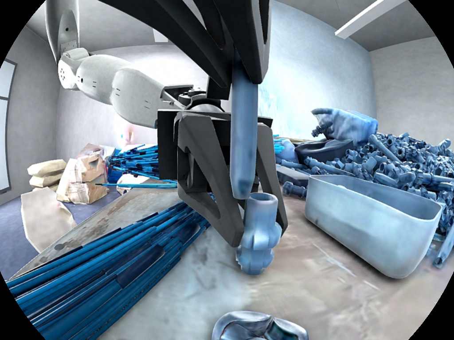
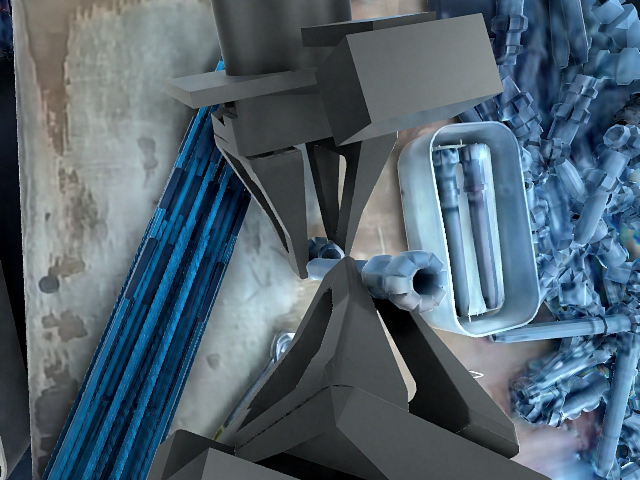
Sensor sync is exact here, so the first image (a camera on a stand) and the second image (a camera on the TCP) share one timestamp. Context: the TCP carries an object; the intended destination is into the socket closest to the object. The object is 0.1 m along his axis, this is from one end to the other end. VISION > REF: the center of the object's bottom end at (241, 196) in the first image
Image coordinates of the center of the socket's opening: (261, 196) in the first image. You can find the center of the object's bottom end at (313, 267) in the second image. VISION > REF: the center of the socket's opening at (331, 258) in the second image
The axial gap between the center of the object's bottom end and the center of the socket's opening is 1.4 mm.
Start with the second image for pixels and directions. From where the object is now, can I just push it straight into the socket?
No. Move the object 0.46 cm up in the image and 0.98 cm farther from the camera. Then push it straight in.
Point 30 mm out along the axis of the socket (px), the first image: (265, 130)
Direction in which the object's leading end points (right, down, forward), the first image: [-0.03, 0.98, 0.18]
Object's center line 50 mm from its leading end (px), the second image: (354, 272)
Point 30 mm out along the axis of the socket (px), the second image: (356, 259)
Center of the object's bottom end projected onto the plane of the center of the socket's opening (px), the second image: (312, 267)
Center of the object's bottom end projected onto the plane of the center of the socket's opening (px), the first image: (241, 199)
